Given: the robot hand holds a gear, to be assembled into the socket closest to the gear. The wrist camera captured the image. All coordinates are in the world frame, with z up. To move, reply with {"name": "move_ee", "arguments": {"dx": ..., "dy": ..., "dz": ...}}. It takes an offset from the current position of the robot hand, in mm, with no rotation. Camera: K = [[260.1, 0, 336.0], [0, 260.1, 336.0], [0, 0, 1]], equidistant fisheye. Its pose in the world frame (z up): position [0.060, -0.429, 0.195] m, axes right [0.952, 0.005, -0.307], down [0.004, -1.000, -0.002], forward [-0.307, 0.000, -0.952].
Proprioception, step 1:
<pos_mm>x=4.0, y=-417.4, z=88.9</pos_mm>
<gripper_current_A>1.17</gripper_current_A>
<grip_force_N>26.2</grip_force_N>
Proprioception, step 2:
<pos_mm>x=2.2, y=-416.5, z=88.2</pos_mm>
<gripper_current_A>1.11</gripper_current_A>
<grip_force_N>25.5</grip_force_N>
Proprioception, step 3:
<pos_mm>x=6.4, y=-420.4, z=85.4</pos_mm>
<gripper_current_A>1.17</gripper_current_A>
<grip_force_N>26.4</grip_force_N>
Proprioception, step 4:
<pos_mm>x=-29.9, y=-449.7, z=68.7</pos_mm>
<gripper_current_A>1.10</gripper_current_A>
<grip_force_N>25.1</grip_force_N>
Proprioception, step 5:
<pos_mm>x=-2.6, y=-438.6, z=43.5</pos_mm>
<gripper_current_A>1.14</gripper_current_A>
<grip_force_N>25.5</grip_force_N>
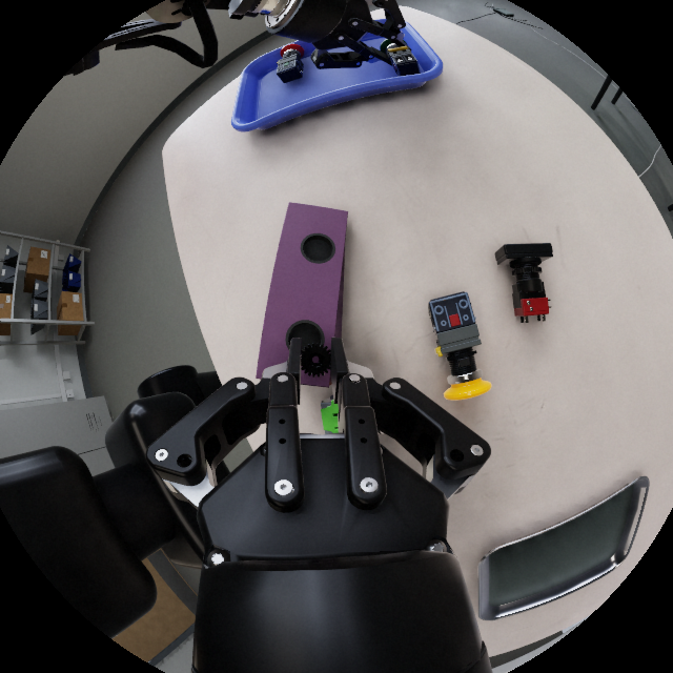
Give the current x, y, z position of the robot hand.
x=-2.6, y=-438.6, z=43.5

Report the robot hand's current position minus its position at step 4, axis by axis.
x=27.3, y=11.1, z=-25.2

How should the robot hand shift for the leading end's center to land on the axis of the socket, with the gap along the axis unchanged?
{"name": "move_ee", "arguments": {"dx": -6.4, "dy": 16.0, "dz": 0.3}}
